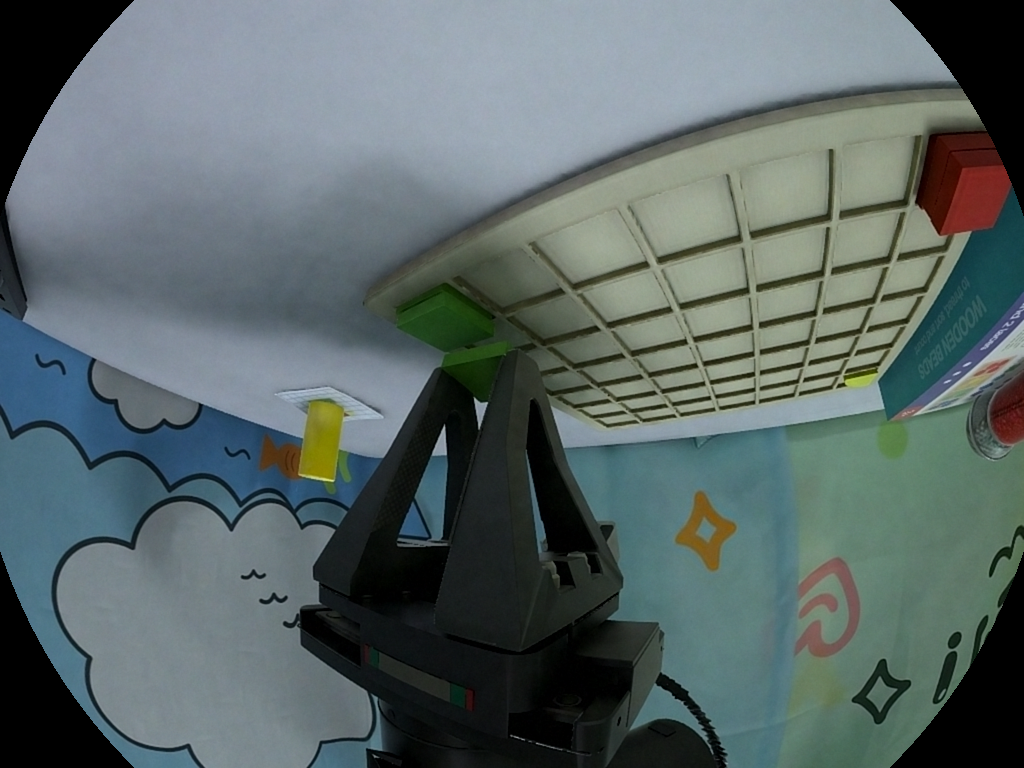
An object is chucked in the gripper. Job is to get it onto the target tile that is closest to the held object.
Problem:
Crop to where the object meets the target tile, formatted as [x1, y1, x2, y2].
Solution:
[300, 150, 640, 490]
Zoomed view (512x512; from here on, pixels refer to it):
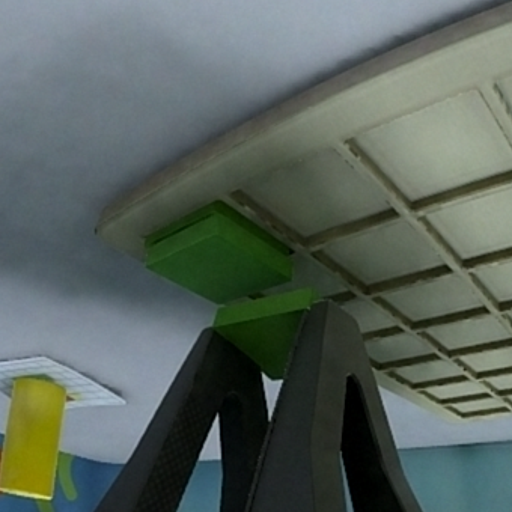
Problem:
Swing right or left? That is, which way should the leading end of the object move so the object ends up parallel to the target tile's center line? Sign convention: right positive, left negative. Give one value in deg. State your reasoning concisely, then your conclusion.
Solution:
Leading end at (292, 328)
10 mm back along its center line: (284, 367)
If it were straight, that would be at (289, 370)
The difference has a component of 5.8 px left
At about 4.57 px/mm, that's 5.8 / 4.57 = 1.3 mm
Its tail end leans asin(1.3 / 10) = 7° that way, so its leading end points right
=> -7
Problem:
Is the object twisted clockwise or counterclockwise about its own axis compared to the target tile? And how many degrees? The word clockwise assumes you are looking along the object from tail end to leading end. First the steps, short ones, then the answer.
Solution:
Across its leading end, its midline runs from (247, 337) to (341, 320)
Matched to the target tile, that would run from (251, 340) to (337, 316)
So it's rolled about 7° clockwise
=> Clockwise, 7°
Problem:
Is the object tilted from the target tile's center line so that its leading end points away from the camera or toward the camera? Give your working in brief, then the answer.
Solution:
If it were straight, the object would be seen about 67° from end-on
It's seen about 58° from end-on
Its tail end leans 67 - 58 = 9° toward the camera, so its leading end points away from the camera
=> Away
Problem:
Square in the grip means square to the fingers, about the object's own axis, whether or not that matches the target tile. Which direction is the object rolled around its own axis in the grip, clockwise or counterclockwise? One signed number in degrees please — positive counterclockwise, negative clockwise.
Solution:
-2
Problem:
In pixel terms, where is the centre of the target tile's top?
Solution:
(217, 273)
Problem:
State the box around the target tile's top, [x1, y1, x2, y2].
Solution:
[142, 232, 294, 306]
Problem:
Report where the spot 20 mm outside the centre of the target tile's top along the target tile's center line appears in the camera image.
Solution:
(207, 354)
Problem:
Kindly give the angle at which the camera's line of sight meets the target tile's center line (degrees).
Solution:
62°
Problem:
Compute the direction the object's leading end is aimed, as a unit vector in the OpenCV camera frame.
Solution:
[0.15, -0.85, 0.50]
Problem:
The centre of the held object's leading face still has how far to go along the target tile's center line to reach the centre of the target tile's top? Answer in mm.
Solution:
11.7 mm
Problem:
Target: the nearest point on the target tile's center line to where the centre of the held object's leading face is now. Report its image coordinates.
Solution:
(211, 320)
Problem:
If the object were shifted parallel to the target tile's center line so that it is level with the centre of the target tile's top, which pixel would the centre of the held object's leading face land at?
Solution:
(295, 283)
